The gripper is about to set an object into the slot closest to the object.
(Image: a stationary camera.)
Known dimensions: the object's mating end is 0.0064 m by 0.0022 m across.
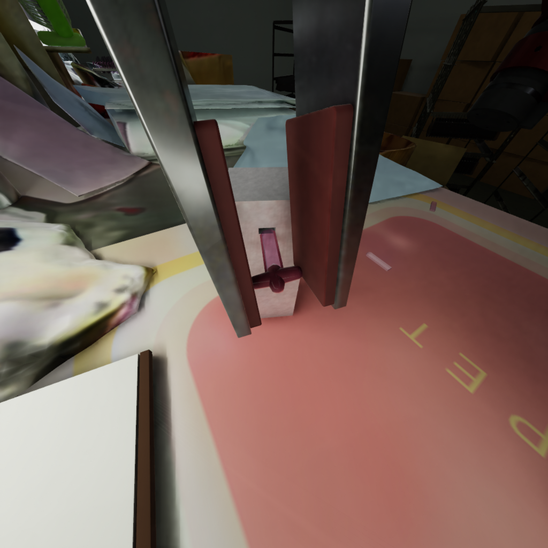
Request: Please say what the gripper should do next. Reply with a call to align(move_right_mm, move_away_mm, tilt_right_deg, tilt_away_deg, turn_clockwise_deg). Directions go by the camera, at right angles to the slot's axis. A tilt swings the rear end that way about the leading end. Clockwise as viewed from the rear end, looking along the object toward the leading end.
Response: align(-0.1, 0.1, -1, 0, 14)

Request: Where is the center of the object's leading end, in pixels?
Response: (267, 231)

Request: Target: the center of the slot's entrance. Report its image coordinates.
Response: (267, 230)

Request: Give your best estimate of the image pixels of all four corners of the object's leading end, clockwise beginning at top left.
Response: (260, 231), (273, 228), (274, 231), (261, 235)

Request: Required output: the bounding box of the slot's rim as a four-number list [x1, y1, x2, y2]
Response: [258, 227, 275, 233]

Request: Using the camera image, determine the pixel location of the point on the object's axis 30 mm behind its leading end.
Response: (277, 288)

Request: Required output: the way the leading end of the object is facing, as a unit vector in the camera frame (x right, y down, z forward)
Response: [-0.13, -0.74, 0.66]

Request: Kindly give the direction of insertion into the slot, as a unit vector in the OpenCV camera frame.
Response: [-0.12, -0.75, 0.66]

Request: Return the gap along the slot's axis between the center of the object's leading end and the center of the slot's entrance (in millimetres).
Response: 1 mm

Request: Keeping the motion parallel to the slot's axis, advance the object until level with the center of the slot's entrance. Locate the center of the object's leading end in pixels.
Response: (267, 230)

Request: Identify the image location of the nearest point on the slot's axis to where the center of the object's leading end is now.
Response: (267, 231)
